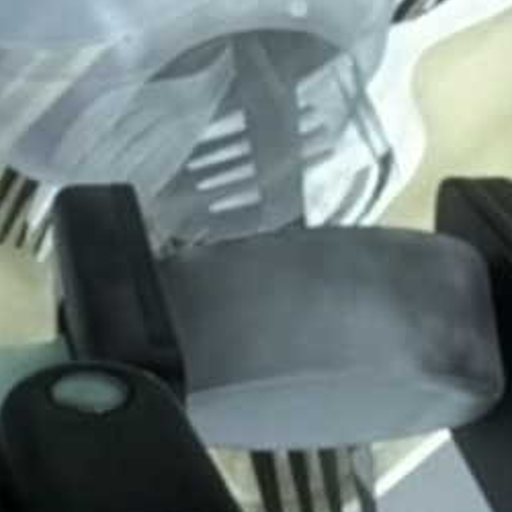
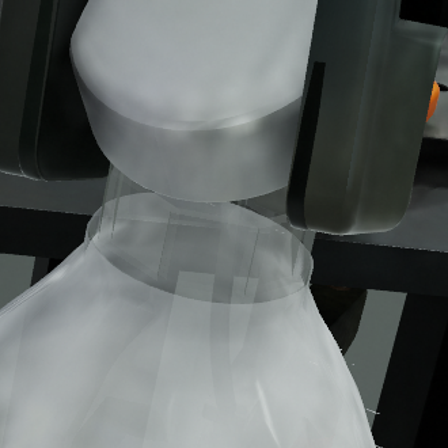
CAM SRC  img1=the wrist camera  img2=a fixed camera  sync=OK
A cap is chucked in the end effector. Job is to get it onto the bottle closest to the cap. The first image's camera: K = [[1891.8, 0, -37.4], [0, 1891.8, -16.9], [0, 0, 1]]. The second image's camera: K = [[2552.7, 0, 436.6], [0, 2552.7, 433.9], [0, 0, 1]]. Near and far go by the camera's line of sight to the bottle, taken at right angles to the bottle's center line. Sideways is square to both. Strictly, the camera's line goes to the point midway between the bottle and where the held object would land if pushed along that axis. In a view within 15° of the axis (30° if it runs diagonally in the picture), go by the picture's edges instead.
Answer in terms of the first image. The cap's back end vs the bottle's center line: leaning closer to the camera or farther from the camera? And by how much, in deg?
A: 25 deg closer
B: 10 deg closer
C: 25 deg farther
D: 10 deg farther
C
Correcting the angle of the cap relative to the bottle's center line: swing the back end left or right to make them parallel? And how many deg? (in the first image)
Right, 20 deg
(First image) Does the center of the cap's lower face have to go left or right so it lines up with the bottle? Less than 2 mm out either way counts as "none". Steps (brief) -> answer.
Leading end at (303, 273), bottle at (272, 202)
Gap along the axis ≈ 8.9 mm
Pushed straight on, it lands at (268, 203)
Its miss has a component of 4.5 px left
Scale that way ≈ 11.5 px/mm
Offset = 4.5 / 11.5 = 0.4 mm
Final answer: none
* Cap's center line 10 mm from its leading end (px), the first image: (317, 393)
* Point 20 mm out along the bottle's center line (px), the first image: (356, 367)
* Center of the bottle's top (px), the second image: (216, 174)
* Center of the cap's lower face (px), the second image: (228, 98)
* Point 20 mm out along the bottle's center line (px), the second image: (253, 2)
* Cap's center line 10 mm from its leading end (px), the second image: (213, 33)
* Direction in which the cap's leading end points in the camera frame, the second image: [0.09, 0.55, 0.83]
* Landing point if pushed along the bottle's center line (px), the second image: (213, 173)
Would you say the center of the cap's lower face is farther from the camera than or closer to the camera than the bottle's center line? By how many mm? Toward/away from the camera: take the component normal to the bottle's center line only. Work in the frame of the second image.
0.0 mm
